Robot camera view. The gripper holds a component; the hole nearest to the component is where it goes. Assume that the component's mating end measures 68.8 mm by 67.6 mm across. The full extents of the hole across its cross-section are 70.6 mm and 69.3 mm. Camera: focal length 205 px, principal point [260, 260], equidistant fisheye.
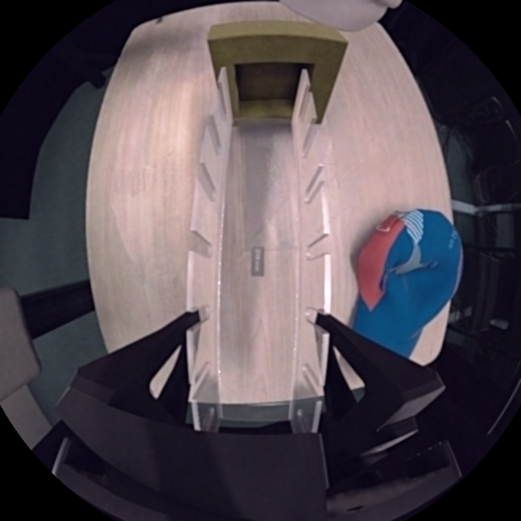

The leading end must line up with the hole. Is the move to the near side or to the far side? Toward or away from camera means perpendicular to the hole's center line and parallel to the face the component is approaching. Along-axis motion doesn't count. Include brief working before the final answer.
Leading end at [263, 95], hole at [273, 91]
Gap along the axis ≈ 7.0 mm
Pushed straight in, it lands at [262, 91]
Its miss has a component of 1.7 px to the near side
Scale that way ≈ 0.77 px/mm
Offset = 1.7 / 0.77 = 2.2 mm
Final answer: far side
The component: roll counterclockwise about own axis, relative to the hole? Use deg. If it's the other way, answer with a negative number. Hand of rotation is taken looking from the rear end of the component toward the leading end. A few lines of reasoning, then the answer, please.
Across its leading end, its midline runs from [226, 95] to [299, 98]
Matched to the hole, that would run from [226, 96] to [299, 97]
So it's rolled about 2° clockwise
Final answer: -2
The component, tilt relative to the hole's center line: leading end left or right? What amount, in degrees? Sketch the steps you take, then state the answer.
Leading end at [263, 95]
50 mm back along its center line: [262, 131]
If it were straight, that would be at [268, 131]
The difference has a component of 6.6 px left
At about 1.27 px/mm, that's 6.6 / 1.27 = 5.2 mm
Its rear end leans asin(5.2 / 50) = 6° that way, so its leading end points right
Final answer: 6 deg right
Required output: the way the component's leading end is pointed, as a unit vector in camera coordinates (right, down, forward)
[0.02, -0.99, 0.11]
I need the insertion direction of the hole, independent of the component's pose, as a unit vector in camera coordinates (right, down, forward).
[-0.08, -0.99, 0.12]
